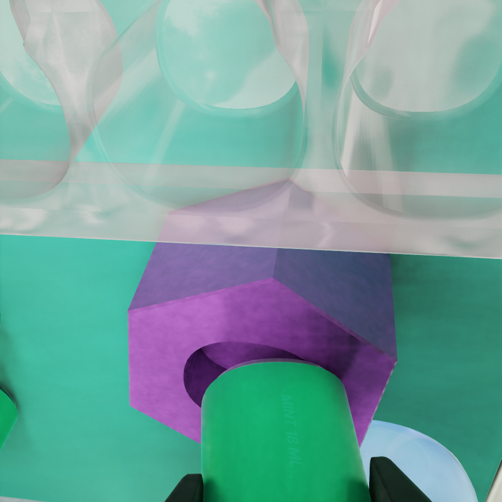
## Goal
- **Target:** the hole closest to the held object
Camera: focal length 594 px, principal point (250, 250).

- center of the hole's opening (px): (251, 386)
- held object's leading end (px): (271, 390)
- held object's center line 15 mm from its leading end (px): (278, 450)
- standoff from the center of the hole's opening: 3.5 mm
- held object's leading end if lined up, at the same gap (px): (249, 399)
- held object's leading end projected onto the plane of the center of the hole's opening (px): (273, 377)
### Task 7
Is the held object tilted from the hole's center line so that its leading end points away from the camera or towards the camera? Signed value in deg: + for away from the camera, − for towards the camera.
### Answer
1.8
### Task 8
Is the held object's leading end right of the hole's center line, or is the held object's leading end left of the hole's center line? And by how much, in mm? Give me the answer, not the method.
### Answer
4.5 mm right
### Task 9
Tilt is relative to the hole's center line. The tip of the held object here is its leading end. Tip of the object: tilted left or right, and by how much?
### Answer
Left by 11.4°
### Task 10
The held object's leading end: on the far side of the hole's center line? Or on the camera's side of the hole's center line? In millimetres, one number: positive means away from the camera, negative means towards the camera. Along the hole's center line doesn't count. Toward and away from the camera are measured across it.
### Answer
-4.4
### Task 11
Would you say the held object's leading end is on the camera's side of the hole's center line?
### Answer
yes
